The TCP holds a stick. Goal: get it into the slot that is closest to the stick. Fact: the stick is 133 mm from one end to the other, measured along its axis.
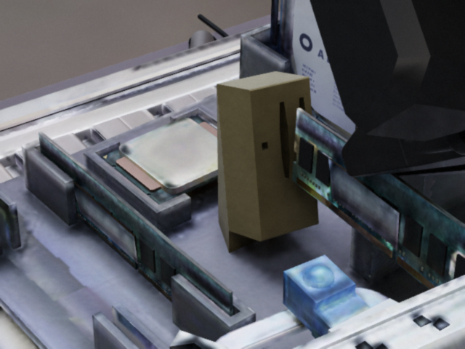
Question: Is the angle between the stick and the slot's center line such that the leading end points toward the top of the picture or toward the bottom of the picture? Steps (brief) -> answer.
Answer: Leading end at (295, 144)
50 mm back along its center line: (365, 197)
If it were straight, that would be at (382, 164)
The difference has a component of 35.5 px toward the bottom of the picture
At about 2.79 px/mm, that's 35.5 / 2.79 = 12.7 mm
Its back end leans asin(12.7 / 50) = 15° that way, so its leading end points toward the top of the picture
So: up

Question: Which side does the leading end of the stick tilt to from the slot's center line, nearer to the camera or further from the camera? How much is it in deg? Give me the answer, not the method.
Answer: 3 degrees further

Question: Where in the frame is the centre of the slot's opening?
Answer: (284, 140)

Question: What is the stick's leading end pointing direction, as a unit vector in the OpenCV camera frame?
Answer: [-0.46, -0.40, 0.79]

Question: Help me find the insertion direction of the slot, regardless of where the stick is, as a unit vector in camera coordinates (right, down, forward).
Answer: [-0.59, -0.16, 0.79]

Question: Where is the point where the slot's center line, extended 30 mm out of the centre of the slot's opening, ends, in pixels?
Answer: (334, 152)

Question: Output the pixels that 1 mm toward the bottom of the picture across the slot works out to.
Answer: 2.5

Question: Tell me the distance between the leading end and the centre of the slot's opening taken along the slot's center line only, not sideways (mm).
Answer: 6.9

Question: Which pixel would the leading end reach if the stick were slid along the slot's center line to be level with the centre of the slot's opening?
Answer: (284, 141)
